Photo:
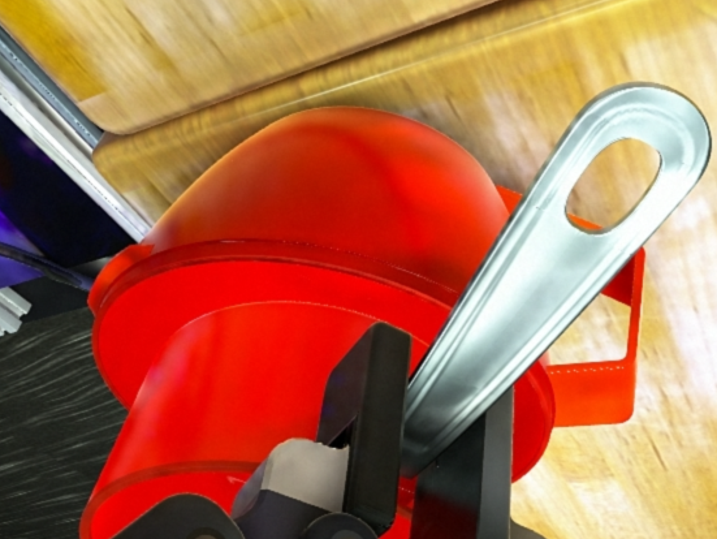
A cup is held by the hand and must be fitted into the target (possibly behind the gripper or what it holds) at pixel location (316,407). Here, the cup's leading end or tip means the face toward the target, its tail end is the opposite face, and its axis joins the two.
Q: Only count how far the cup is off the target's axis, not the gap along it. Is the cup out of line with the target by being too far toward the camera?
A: Yes
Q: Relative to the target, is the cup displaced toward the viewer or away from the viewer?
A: Toward the viewer
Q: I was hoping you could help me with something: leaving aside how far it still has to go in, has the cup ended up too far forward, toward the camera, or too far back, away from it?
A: forward
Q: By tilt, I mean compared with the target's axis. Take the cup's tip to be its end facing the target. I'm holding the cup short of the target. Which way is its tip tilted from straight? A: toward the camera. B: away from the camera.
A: B
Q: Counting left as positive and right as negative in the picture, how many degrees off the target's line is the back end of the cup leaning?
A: -2°
